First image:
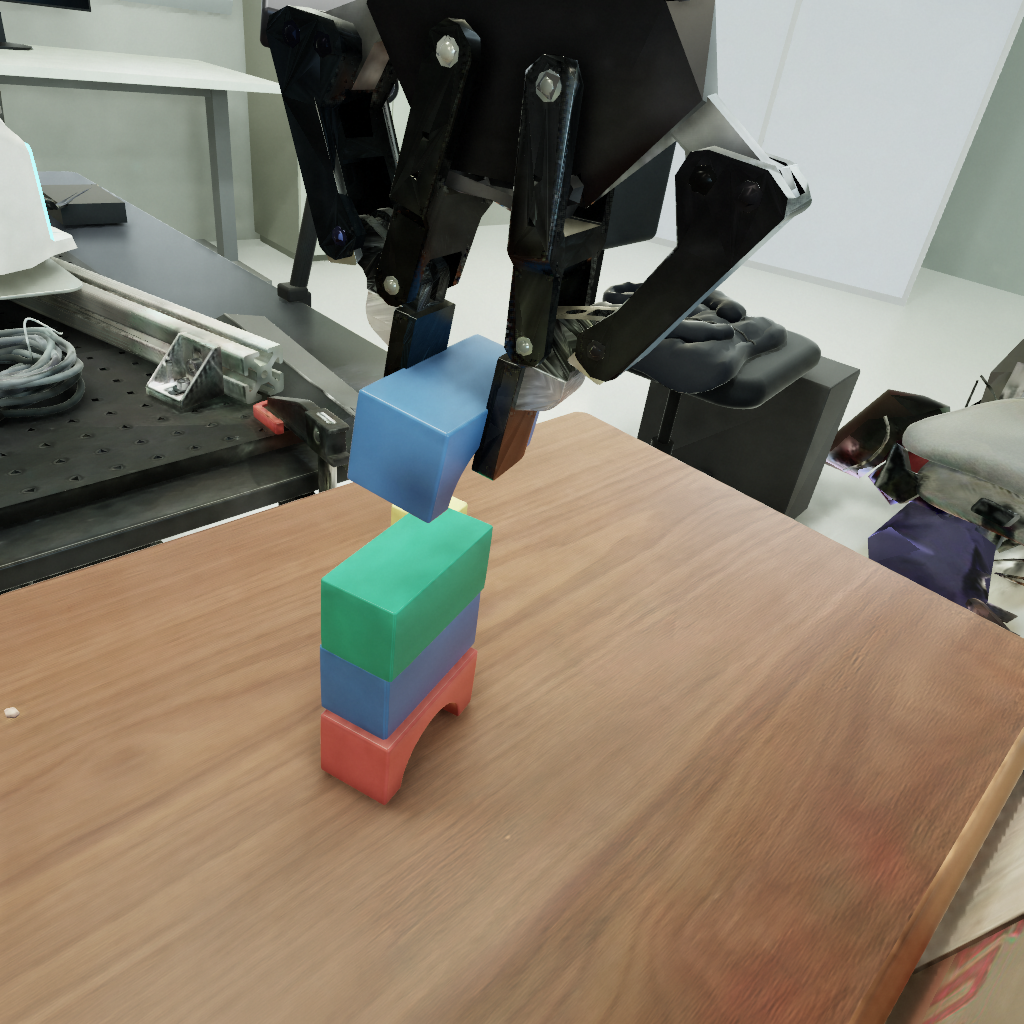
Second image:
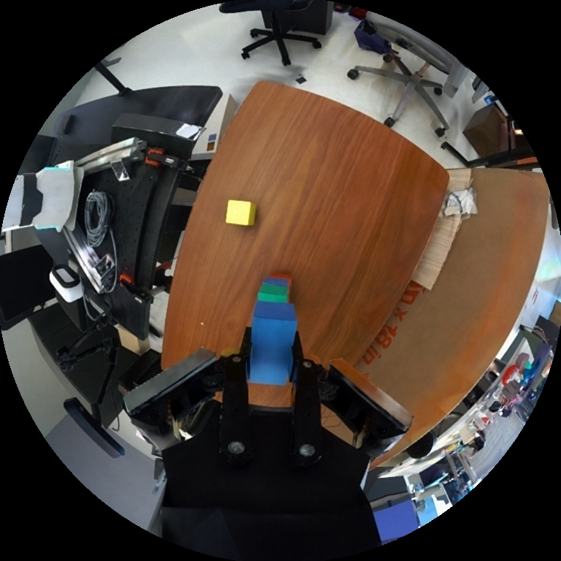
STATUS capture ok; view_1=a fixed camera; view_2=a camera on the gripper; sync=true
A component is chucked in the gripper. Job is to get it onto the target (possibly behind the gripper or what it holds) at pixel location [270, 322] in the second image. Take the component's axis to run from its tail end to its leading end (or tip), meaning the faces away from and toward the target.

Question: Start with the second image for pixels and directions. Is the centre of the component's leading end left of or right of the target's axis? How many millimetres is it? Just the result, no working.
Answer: 4.0 mm right

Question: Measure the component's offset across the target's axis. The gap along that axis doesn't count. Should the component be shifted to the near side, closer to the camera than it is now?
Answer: No

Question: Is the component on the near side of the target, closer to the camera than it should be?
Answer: Yes

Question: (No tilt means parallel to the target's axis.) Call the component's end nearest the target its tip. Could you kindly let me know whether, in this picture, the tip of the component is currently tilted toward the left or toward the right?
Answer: The tip is tilted toward the left.

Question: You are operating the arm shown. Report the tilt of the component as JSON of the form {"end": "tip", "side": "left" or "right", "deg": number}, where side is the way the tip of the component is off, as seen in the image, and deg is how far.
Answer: {"end": "tip", "side": "left", "deg": 7}

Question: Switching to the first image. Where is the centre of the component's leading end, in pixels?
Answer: (445, 461)

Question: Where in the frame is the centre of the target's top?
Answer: (413, 549)

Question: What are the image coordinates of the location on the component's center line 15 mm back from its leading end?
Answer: (454, 420)

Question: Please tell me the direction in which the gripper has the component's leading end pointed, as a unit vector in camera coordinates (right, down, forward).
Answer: [-0.23, 0.78, 0.58]

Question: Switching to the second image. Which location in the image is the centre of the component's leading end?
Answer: (271, 334)

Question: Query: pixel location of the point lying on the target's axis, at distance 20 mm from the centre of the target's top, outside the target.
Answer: (266, 332)

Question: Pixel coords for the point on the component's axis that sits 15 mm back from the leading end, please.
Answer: (270, 344)

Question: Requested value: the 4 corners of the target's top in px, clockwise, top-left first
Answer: (257, 292), (287, 296), (281, 348), (254, 344)

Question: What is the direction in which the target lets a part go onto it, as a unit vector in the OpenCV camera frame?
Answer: [0.10, -0.27, 0.96]

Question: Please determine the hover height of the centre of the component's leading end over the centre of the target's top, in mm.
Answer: 32.3

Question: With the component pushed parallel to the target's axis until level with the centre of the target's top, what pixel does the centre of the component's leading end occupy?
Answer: (275, 317)

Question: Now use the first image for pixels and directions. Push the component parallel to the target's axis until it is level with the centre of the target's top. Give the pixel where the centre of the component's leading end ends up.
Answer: (437, 546)

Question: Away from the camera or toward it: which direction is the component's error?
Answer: Away from the camera.
